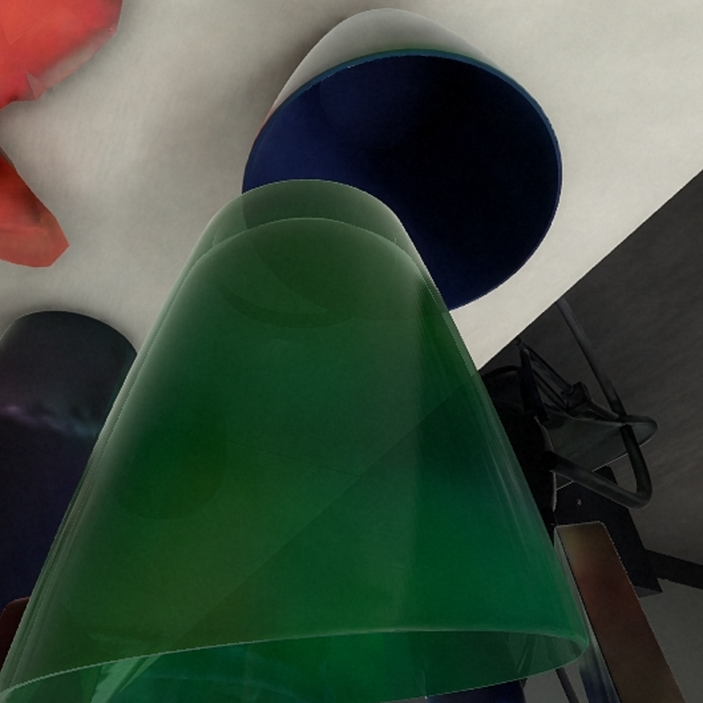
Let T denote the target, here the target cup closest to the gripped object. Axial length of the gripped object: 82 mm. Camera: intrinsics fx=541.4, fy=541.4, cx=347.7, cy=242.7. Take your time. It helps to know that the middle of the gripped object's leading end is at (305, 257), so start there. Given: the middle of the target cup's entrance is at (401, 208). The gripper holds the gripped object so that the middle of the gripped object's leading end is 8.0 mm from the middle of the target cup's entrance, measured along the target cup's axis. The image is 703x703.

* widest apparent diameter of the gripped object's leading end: 209 px
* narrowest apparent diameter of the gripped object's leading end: 143 px
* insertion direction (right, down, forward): [-0.02, -0.62, 0.78]
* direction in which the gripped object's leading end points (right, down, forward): [-0.08, -0.71, 0.70]
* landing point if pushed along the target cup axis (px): (307, 237)
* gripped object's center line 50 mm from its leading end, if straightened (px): (292, 443)

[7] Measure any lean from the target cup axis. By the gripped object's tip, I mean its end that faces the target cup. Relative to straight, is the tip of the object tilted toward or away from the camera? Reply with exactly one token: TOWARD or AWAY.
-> TOWARD

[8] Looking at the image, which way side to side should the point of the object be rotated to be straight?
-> Right

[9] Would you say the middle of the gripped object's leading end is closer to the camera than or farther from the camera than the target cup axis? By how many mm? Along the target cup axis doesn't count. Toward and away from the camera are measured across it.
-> farther, 8 mm

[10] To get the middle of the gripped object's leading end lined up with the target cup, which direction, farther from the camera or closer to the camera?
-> closer
